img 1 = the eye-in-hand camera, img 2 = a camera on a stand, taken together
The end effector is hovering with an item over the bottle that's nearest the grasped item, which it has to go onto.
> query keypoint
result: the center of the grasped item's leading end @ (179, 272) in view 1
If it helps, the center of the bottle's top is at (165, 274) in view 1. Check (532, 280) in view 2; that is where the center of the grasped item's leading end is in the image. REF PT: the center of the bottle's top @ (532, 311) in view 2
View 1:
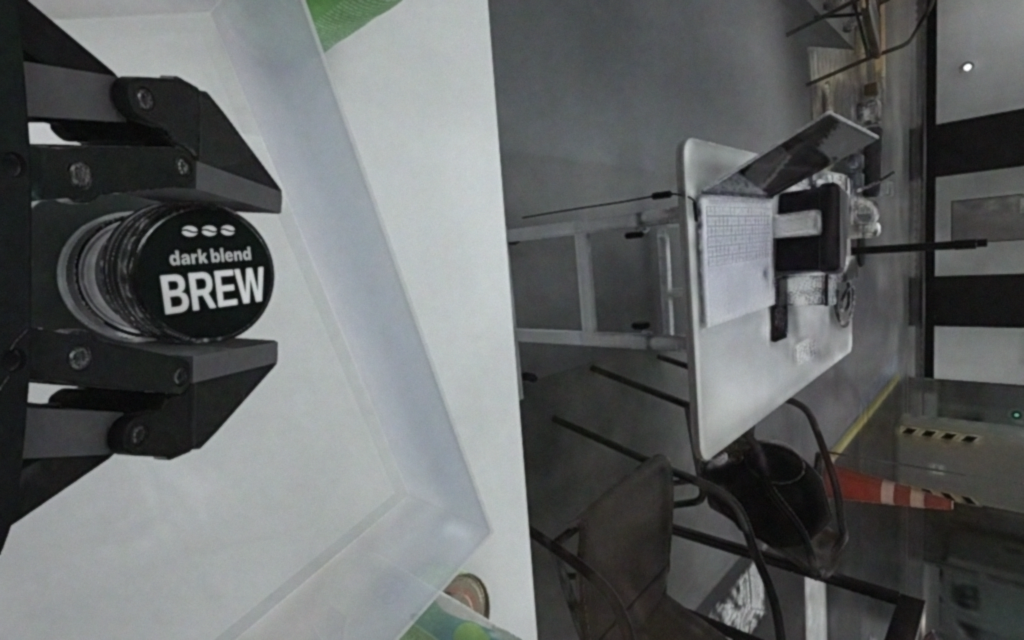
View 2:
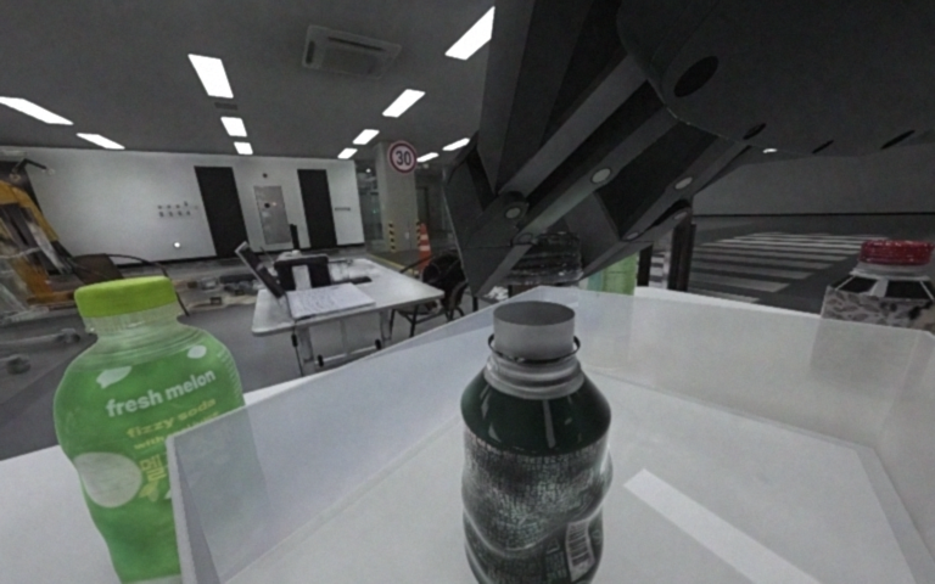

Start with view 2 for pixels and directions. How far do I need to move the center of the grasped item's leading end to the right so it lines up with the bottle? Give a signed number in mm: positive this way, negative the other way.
0.0
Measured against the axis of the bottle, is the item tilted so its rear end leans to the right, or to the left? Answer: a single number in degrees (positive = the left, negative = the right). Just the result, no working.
+3
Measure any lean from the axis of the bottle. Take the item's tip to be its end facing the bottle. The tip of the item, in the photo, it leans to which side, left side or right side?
right
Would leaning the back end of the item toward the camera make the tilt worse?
No
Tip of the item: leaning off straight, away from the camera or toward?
Toward
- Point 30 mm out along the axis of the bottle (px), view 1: (199, 270)
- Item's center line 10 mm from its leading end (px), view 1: (197, 273)
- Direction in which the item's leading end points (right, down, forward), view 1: [-0.82, -0.07, 0.56]
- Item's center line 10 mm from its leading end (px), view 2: (531, 256)
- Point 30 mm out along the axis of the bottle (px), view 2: (532, 239)
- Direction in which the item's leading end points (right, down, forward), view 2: [0.07, 0.99, 0.09]
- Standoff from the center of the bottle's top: 13.3 mm
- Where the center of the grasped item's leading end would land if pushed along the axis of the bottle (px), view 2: (532, 311)
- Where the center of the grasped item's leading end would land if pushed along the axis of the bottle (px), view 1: (165, 274)
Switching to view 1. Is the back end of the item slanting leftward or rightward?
It slants rightward.
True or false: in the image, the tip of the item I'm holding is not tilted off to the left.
False
